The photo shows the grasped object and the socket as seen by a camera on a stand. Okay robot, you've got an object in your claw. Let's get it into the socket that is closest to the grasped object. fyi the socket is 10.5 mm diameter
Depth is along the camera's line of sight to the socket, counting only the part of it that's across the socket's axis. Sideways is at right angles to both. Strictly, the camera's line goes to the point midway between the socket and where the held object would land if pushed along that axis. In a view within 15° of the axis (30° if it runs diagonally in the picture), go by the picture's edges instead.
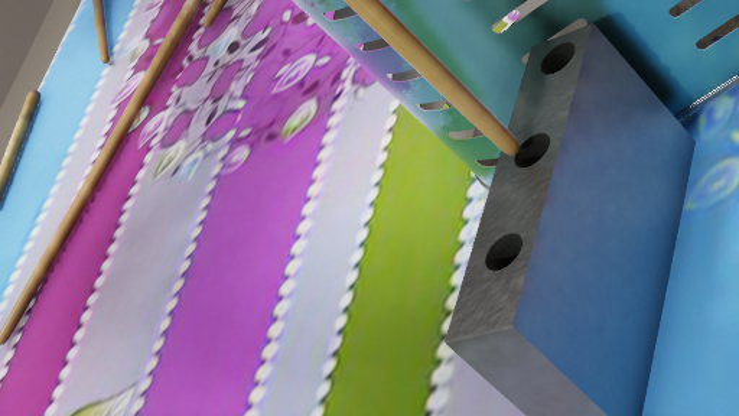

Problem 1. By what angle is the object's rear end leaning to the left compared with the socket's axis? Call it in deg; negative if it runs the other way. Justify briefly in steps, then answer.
Leading end at [516, 151]
30 mm back along its center line: [435, 71]
If it were straight, that would be at [439, 72]
The difference has a component of 2.3 px to the left
At about 4.35 px/mm, that's 2.3 / 4.35 = 0.5 mm
Its rear end leans asin(0.5 / 30) = 1° that way, so its leading end points to the right
=> 1
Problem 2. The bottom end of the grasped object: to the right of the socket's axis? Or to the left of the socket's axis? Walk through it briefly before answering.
Leading end at [516, 151], socket at [532, 150]
Gap along the axis ≈ 2.1 mm
Pushed straight in, it lands at [521, 156]
Its miss has a component of 12.3 px to the left
Scale that way ≈ 4.18 px/mm
Offset = 12.3 / 4.18 = 2.9 mm
=> Left
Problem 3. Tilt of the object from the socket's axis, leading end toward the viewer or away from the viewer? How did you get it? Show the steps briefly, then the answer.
If it were straight, the object would be seen about 58° from end-on
It's seen about 61° from end-on
Its rear end leans 61 - 58 = 3° away from the viewer, so its leading end points toward the viewer
=> Toward
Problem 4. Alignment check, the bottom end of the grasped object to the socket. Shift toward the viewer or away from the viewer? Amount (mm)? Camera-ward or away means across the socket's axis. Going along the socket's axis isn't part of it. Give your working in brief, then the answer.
Leading end at [516, 151], socket at [532, 150]
Gap along the axis ≈ 2.1 mm
Pushed straight in, it lands at [521, 156]
Its miss has a component of 2.8 px away from the viewer
Scale that way ≈ 2.23 px/mm
Offset = 2.8 / 2.23 = 1.3 mm
=> Toward, 1.3 mm
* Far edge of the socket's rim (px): [524, 142]
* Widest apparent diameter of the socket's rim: 44 px
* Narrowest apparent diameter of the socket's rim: 24 px
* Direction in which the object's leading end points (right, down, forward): [0.66, 0.60, 0.44]
